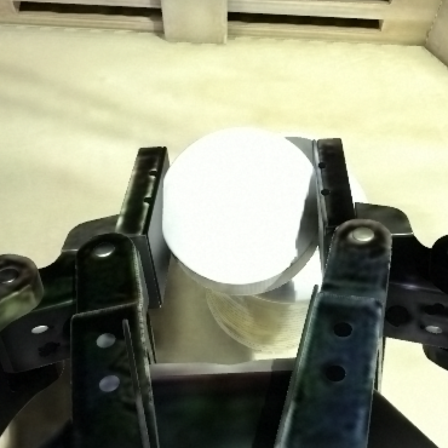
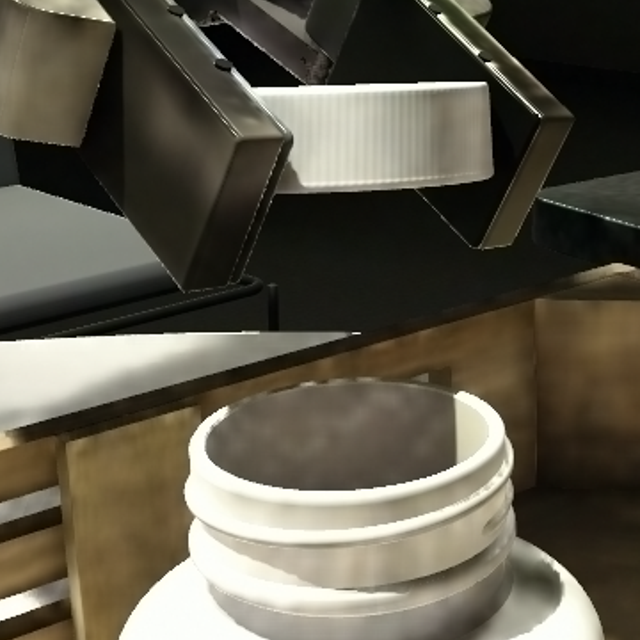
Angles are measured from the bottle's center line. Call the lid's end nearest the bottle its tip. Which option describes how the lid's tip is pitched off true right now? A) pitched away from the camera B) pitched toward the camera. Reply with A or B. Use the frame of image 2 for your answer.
B

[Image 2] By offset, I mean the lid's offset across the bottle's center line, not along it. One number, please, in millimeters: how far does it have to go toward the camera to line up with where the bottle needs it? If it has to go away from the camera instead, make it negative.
+26.8 mm
